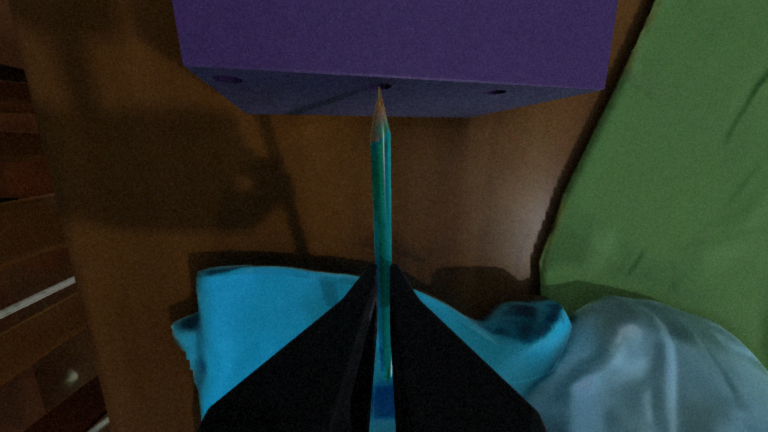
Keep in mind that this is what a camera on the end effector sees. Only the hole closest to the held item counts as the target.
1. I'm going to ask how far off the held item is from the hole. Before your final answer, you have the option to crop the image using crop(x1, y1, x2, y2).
crop(300, 50, 420, 170)
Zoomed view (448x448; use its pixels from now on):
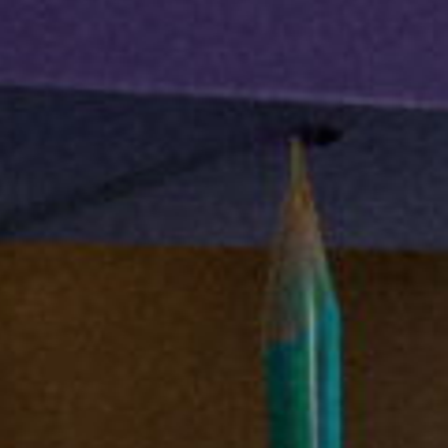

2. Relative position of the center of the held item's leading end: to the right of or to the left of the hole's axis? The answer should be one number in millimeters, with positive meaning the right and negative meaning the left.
-0.3

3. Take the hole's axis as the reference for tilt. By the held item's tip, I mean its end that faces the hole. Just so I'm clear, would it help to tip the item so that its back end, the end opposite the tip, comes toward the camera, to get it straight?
Yes

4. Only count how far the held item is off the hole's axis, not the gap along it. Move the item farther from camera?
Yes

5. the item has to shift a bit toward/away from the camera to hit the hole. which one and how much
away, 4.7 mm

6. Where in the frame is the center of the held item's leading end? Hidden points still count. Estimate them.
[295, 136]

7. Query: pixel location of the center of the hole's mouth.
[299, 137]

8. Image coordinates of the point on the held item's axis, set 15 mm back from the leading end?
[300, 330]

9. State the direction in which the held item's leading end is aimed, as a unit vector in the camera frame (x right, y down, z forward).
[-0.02, -0.89, -0.46]

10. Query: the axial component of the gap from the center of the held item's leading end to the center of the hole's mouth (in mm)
0.9

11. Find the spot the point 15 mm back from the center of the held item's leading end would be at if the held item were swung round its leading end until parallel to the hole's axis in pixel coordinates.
[299, 334]

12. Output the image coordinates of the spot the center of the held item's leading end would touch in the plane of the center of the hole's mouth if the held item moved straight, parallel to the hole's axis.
[295, 124]

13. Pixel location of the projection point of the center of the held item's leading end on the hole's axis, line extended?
[299, 149]

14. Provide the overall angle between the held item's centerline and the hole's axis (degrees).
14
